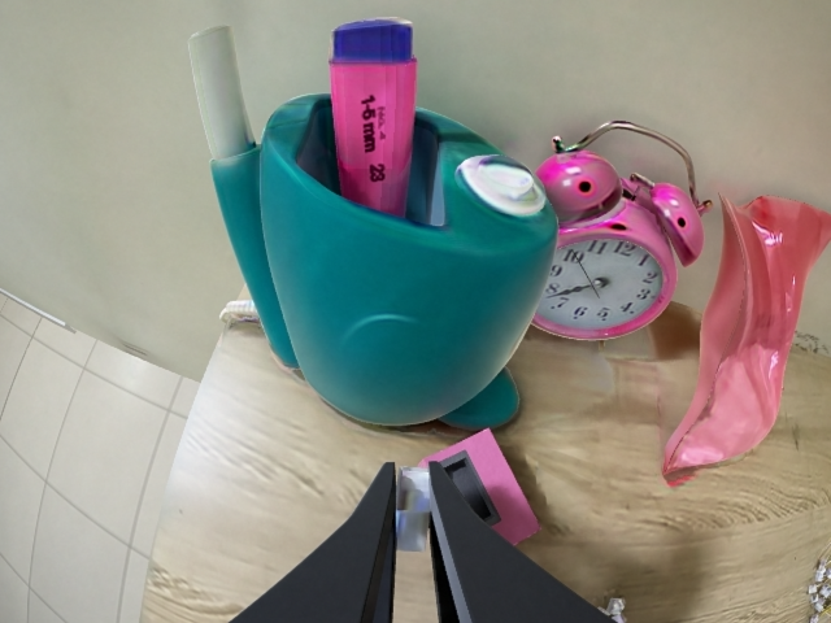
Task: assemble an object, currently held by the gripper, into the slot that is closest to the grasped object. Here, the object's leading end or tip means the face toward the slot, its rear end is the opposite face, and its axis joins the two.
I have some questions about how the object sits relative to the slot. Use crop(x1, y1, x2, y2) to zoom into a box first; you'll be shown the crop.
crop(250, 323, 550, 623)
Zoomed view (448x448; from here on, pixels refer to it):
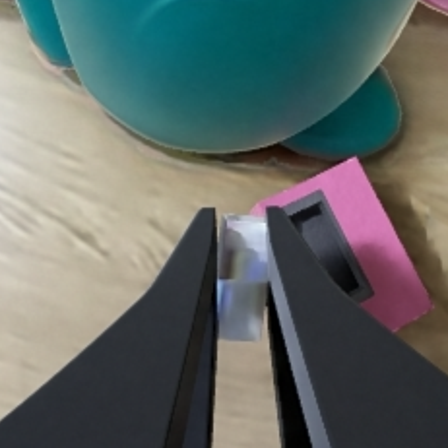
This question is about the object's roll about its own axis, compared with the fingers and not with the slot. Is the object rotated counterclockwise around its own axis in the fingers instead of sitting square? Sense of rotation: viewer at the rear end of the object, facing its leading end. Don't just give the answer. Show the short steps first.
Across its leading end, its midline runs from (214, 271) to (261, 275)
Square in the fingers, that would run from (214, 274) to (262, 271)
So it's rolled about 8° clockwise
Final answer: No
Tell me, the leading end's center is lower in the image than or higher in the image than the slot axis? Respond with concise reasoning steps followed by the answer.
Leading end at (238, 273), slot at (325, 253)
Gap along the axis ≈ 27.0 mm
Pushed straight in, it lands at (231, 271)
Its miss has a component of 16.0 px toward the bottom of the picture
Scale that way ≈ 3.73 px/mm
Offset = 16.0 / 3.73 = 4.3 mm
Final answer: Lower
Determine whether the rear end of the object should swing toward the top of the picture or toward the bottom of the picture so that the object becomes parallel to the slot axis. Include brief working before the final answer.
Leading end at (238, 273)
10 mm back along its center line: (246, 289)
If it were straight, that would be at (241, 274)
The difference has a component of 14.6 px toward the bottom of the picture
At about 5.03 px/mm, that's 14.6 / 5.03 = 2.9 mm
Its rear end leans asin(2.9 / 10) = 17° that way, so its leading end points toward the top of the picture
Final answer: Up
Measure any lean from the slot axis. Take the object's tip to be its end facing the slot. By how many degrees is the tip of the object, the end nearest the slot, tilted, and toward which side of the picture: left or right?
5° to the left
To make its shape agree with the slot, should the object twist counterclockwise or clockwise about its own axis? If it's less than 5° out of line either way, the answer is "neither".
Counterclockwise
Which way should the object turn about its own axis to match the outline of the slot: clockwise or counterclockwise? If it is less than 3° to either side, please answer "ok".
Counterclockwise
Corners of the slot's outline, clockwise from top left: (284, 218), (322, 200), (366, 287), (329, 307)
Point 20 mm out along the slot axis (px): (344, 251)
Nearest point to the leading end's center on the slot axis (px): (352, 250)
